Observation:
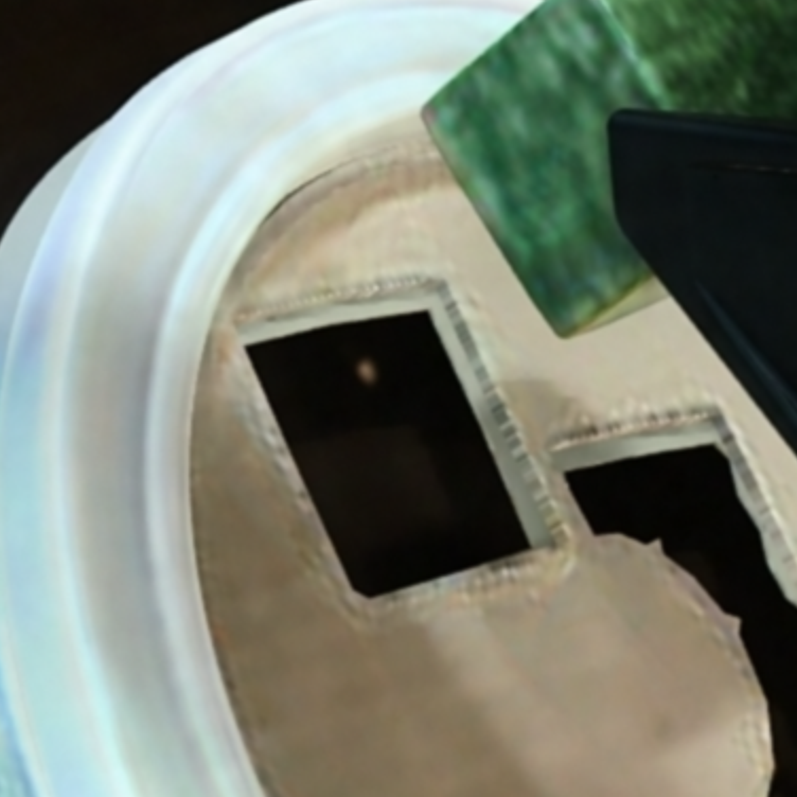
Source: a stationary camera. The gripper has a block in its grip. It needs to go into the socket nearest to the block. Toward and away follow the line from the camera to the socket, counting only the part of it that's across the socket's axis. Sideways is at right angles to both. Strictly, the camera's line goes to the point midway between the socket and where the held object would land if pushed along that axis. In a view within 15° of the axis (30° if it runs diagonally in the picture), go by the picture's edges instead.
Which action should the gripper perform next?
Swing the block's tail end 3° toward the bottom of the picture, pivoting on its leading end. Twist it 6° clockwise, as seen from its tail end. Shift the block 11.3 mm toward the bottom of the picture and 4.5 mm further from the camera. Then push it straight in.
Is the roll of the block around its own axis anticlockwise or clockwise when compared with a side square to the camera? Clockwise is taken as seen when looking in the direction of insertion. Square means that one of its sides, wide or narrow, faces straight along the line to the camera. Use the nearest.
clockwise
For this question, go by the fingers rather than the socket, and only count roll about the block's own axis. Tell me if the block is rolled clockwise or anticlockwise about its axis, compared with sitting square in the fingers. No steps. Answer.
anticlockwise
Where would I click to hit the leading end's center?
(567, 195)
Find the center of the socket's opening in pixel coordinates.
(400, 432)
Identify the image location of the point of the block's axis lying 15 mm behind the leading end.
(655, 125)
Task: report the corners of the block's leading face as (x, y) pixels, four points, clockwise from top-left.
(407, 111), (578, 46), (721, 276), (555, 350)
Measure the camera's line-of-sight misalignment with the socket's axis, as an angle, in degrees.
50°
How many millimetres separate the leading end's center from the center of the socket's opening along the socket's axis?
41.1 mm
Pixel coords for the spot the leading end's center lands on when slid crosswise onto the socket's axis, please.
(648, 269)
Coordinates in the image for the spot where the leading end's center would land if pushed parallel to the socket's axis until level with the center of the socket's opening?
(321, 362)
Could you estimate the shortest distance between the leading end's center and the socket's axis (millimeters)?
12.2 mm
